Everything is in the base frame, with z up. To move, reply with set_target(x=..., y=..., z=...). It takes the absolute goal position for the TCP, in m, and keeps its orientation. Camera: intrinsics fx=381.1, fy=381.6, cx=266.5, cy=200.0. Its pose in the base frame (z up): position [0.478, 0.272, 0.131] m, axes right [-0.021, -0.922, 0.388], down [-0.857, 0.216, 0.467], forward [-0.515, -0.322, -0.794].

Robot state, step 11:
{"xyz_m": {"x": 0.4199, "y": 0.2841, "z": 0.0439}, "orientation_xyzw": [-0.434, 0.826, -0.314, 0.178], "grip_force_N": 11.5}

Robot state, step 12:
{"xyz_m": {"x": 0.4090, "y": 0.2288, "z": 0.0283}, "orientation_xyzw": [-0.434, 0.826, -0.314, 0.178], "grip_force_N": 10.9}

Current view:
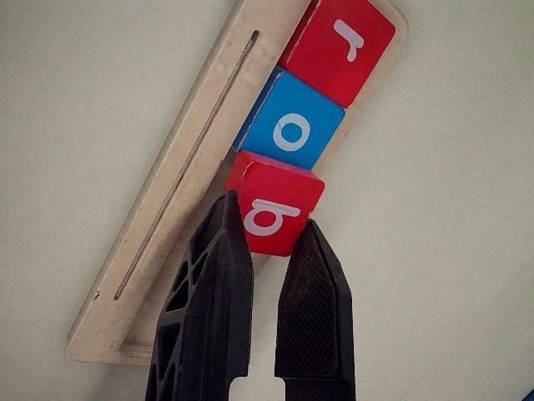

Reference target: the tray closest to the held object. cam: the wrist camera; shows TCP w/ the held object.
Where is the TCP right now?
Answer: {"x": 0.4090, "y": 0.2288, "z": 0.0283}

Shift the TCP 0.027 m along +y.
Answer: set_target(x=0.4090, y=0.2558, z=0.0283)

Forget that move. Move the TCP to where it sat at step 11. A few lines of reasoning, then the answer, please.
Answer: Now at {"x": 0.4090, "y": 0.2288, "z": 0.0283}
Move by {"x": 0.0109, "y": 0.0553, "z": 0.0156}
x: 0.4090 + 0.0109 = 0.4199
y: 0.2288 + 0.0553 = 0.2841
z: 0.0283 + 0.0156 = 0.0439
Answer: set_target(x=0.4199, y=0.2841, z=0.0439)

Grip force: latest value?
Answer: 10.9 N
